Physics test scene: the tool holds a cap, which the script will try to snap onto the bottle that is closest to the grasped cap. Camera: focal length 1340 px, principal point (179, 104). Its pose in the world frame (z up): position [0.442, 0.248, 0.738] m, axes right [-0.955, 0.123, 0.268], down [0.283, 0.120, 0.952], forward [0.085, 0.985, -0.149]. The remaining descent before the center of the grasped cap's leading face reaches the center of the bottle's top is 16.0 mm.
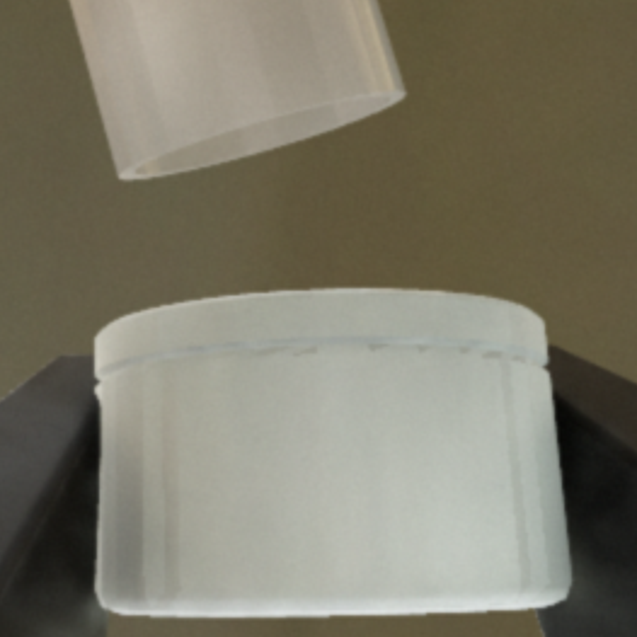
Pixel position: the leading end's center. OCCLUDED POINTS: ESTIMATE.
(316, 331)
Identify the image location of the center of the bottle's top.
(262, 137)
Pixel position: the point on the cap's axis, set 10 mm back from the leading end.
(323, 472)
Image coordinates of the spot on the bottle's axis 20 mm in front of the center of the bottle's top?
(330, 373)
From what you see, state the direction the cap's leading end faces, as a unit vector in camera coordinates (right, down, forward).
[-0.02, -0.94, 0.33]
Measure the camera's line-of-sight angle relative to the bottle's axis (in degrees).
84
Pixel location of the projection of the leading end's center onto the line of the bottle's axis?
(316, 325)
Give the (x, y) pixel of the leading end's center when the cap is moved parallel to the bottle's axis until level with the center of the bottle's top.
(255, 122)
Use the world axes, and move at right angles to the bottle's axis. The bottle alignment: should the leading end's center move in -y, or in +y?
+y
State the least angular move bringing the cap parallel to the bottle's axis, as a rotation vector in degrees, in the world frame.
[-12, -13, 0]
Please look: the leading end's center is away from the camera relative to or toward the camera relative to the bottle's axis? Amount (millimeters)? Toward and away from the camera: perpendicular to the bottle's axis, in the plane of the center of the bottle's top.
11.1 mm toward
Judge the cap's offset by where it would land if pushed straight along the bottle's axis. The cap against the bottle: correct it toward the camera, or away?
away
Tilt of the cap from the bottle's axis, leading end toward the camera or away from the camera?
Away
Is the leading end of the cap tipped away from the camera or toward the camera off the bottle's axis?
Away
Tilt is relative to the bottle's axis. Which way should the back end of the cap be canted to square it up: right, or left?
It should be canted right.
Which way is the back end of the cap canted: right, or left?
It's canted left.
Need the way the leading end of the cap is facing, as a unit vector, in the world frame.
[-0.22, 0.21, -0.95]
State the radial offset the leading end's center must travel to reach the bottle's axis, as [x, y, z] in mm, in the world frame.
[0.2, 11.1, 0.0]
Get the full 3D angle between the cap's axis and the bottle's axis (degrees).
18
